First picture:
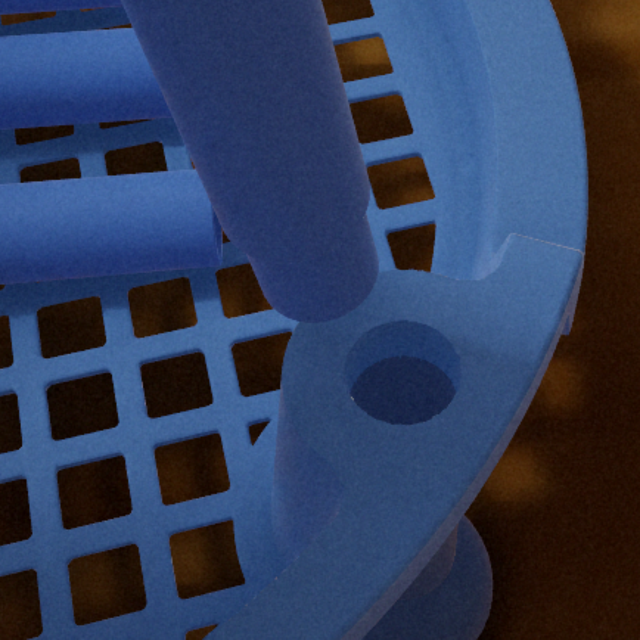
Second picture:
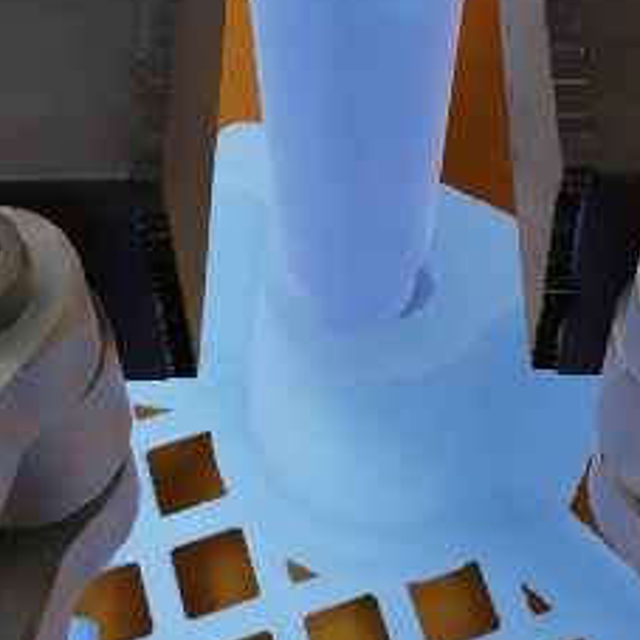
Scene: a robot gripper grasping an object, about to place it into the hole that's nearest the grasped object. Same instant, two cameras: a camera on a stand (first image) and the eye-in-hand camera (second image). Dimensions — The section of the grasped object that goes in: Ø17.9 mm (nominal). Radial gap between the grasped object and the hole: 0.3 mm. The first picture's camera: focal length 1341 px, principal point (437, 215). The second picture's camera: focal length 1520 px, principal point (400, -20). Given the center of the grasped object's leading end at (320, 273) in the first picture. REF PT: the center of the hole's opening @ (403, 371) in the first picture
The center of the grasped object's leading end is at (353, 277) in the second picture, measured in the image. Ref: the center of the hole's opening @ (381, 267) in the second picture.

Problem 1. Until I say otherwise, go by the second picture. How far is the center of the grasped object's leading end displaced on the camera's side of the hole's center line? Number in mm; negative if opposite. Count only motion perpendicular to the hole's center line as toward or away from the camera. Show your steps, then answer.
The second picture: bottom at (353, 277), hole at (381, 267)
The first picture: bottom at (320, 273), hole at (403, 371)
Let g be the gap along the axis, d the offset away from the second picture's camera, and s the offset to the right in the second picture
s ≈ -4.4 mm
In the second picture it looks -1.4 mm out along the axis: 0.46 g + 0.89 d + 0.02 s = -1.4
In the first picture it looks -12.4 mm across the axis (right is positive): 1.0 d - 0.05 s = -12.4
Solving: g = 21.6 mm, d = -12.6 mm
=> 12.6
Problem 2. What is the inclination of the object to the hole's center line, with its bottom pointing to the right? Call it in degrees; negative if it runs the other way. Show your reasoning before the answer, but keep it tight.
Bottom at (353, 277)
50 mm back along its center line: (355, 133)
If it were straight, that would be at (345, 85)
The difference has a component of 8.4 px to the right
At about 8.4 px/mm, that's 8.4 / 8.4 = 1.0 mm
Its back end leans asin(1.0 / 50) = 1° that way, so its bottom points to the left
=> -1
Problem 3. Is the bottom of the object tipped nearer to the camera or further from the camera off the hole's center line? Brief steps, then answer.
If it were straight, the object would be seen about 27° from end-on
It's seen about 19° from end-on
Its back end leans 27 - 19 = 8° nearer to the camera, so its bottom points further from the camera
=> Further
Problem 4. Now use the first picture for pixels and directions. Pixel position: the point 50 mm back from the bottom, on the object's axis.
(244, 57)
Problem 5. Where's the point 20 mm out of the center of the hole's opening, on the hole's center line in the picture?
(403, 308)
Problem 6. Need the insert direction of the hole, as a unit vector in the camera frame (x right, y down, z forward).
[-0.02, 0.57, 0.82]
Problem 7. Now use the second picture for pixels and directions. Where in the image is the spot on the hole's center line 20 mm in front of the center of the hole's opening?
(381, 205)
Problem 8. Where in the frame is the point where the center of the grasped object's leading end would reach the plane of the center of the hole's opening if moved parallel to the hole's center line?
(355, 340)
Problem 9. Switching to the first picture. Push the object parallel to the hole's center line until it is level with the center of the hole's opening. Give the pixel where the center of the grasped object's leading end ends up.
(327, 343)
